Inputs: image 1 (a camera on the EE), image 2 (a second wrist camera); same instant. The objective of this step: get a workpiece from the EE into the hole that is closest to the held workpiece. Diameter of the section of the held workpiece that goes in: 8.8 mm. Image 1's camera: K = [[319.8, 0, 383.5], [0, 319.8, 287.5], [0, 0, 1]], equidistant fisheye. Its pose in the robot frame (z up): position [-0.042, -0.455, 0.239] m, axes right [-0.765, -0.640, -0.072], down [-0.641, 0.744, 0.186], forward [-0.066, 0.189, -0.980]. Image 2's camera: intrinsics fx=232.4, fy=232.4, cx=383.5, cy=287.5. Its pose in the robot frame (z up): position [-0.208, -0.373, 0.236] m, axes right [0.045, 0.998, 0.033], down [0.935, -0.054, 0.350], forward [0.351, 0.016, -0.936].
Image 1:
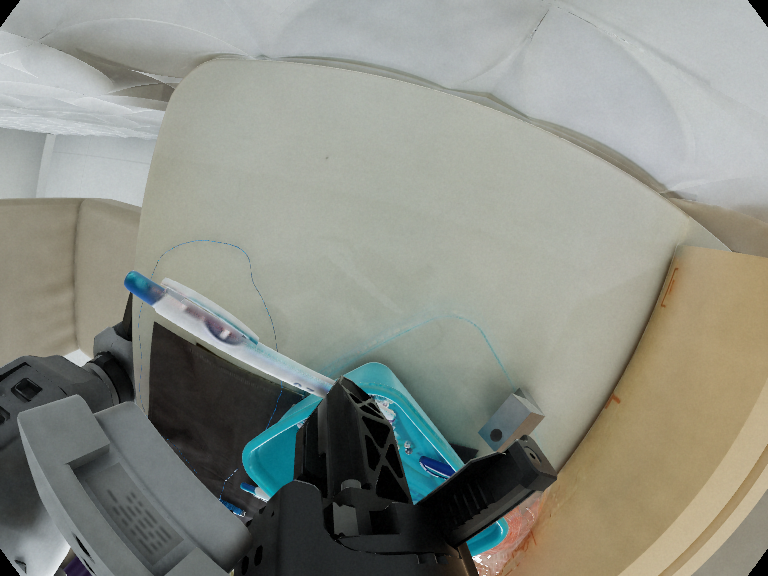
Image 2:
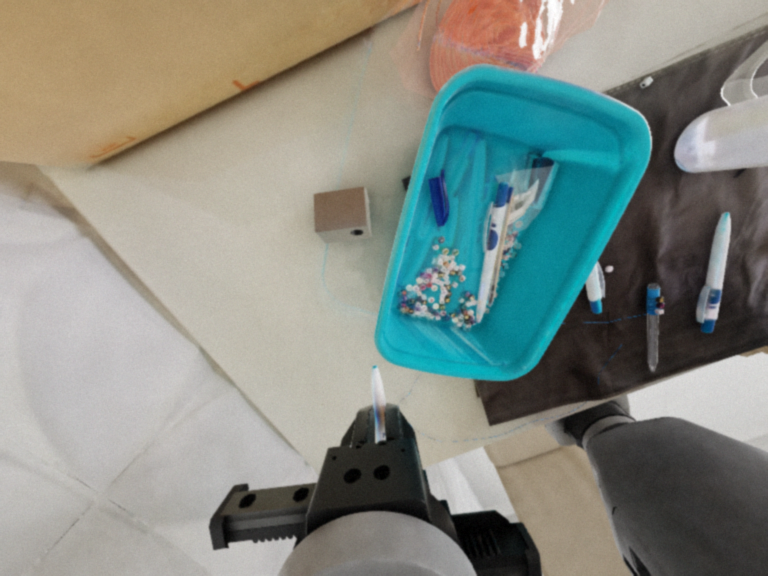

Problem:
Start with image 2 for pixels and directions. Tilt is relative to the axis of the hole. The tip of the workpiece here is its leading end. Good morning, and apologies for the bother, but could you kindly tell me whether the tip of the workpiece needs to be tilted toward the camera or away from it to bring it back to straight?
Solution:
Away
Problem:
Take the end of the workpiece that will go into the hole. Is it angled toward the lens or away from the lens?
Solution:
Toward the lens
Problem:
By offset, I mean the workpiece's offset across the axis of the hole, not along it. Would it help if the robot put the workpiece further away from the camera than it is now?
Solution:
No
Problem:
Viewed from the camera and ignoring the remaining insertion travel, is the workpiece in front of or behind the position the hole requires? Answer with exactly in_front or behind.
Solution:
behind
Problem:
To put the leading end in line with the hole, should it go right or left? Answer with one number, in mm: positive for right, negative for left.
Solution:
-5.8
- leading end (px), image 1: (394, 416)
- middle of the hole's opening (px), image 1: (496, 435)
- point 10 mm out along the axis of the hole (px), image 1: (489, 434)
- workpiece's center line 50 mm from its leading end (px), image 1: (307, 379)
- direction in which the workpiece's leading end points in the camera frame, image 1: [0.78, 0.50, 0.37]
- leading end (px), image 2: (374, 365)
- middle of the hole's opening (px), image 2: (357, 232)
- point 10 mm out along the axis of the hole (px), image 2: (357, 244)
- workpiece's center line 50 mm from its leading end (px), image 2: (382, 433)
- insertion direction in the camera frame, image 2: [-0.09, -0.98, 0.20]
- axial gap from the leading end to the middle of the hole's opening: 99.7 mm
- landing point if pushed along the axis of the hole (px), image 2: (364, 235)
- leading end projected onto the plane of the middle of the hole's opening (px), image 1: (486, 433)
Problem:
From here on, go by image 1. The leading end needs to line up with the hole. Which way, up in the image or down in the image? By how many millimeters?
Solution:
down, 0.4 mm
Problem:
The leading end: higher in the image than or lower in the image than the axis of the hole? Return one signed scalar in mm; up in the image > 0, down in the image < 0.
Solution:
0.4
